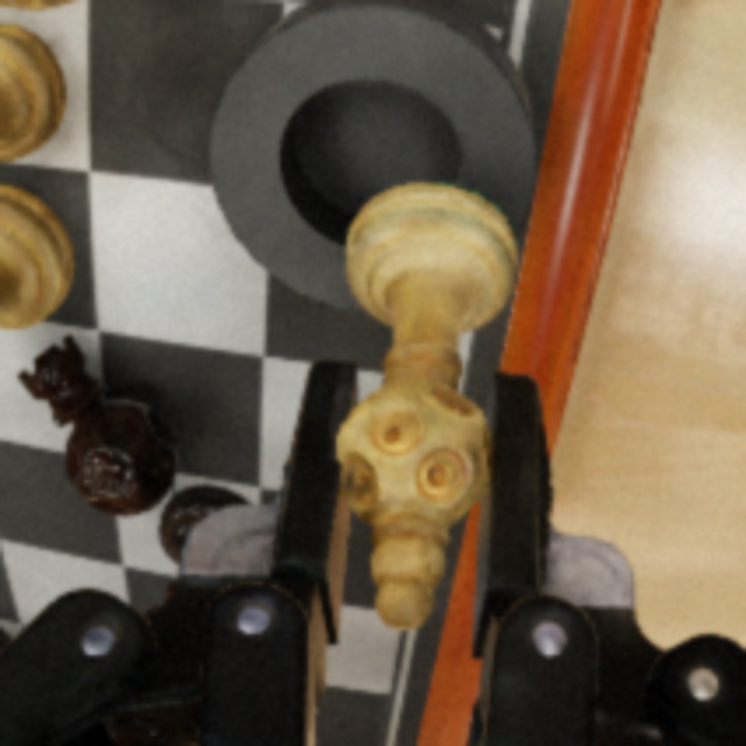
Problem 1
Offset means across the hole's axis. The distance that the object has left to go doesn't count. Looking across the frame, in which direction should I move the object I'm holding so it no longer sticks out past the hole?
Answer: To the left.
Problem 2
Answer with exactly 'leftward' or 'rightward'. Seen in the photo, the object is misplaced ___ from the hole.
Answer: rightward
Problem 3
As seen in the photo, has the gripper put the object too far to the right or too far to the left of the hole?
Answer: It has put it too far to the right.
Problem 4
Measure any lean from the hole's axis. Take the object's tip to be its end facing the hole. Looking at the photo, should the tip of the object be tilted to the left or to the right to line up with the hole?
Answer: To the right.
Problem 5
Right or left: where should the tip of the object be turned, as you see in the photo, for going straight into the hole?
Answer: right
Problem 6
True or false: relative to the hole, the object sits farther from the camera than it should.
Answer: True
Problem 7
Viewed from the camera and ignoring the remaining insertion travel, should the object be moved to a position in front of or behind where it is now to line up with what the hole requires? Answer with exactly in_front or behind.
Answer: in_front
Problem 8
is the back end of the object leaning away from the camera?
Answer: yes
